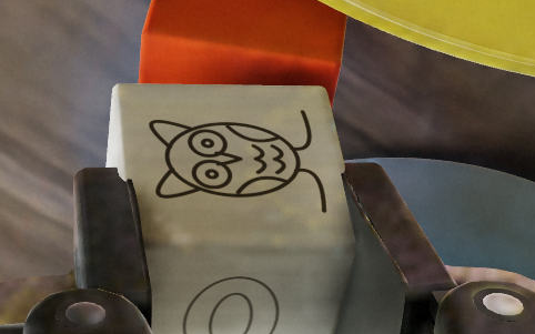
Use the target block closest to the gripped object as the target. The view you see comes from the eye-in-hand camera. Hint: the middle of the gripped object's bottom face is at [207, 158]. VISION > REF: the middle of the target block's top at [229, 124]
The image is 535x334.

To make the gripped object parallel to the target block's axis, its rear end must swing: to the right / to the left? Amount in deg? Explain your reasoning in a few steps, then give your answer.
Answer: Leading end at [207, 158]
20 mm back along its center line: [222, 263]
If it were straight, that would be at [186, 259]
The difference has a component of 35.9 px to the right
At about 7.44 px/mm, that's 35.9 / 7.44 = 4.8 mm
Its rear end leans asin(4.8 / 20) = 14° that way, so its leading end points to the left
Answer: Left, 14°

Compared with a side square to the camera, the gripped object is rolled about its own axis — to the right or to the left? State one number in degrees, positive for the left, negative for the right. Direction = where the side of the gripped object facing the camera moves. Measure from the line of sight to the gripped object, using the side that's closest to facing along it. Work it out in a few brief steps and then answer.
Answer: Across its leading end, its midline runs from [105, 157] to [308, 159]
Square to the camera, that would run from [107, 172] to [310, 143]
So it's rolled about 12° to the right
Answer: -12

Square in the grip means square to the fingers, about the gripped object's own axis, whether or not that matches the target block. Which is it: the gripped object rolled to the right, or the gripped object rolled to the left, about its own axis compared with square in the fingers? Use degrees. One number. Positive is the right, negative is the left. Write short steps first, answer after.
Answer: Across its leading end, its midline runs from [105, 157] to [308, 159]
Square in the fingers, that would run from [105, 158] to [308, 158]
So it's rolled about 1° to the right
Answer: 1

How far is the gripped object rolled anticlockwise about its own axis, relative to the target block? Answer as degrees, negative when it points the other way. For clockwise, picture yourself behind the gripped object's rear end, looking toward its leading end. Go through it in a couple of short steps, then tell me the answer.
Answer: Across its leading end, its midline runs from [105, 157] to [308, 159]
Matched to the target block, that would run from [105, 159] to [309, 157]
So it's rolled about 1° clockwise
Answer: -1
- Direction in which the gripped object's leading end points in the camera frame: [-0.05, -0.75, 0.66]
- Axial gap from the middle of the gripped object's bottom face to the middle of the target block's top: 8.0 mm
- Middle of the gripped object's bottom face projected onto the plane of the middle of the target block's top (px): [215, 121]
